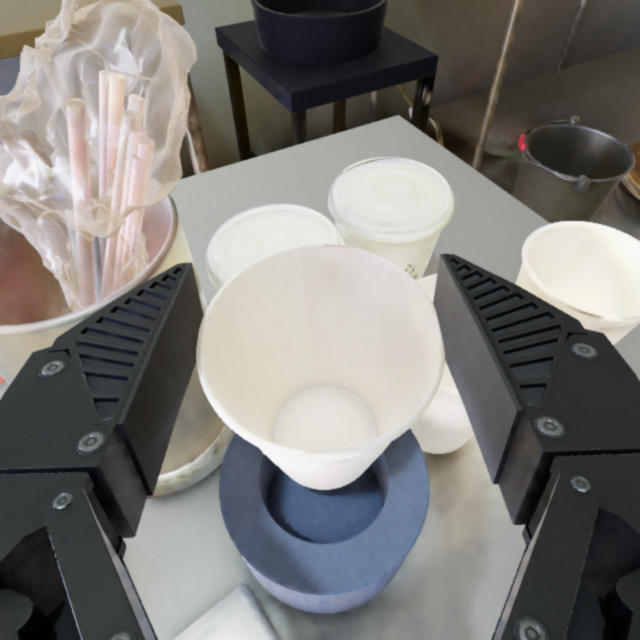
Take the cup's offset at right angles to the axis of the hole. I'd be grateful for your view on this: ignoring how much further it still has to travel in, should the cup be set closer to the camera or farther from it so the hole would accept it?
closer
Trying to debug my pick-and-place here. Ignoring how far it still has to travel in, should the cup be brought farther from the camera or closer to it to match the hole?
Closer
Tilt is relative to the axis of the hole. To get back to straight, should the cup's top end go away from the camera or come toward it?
Away
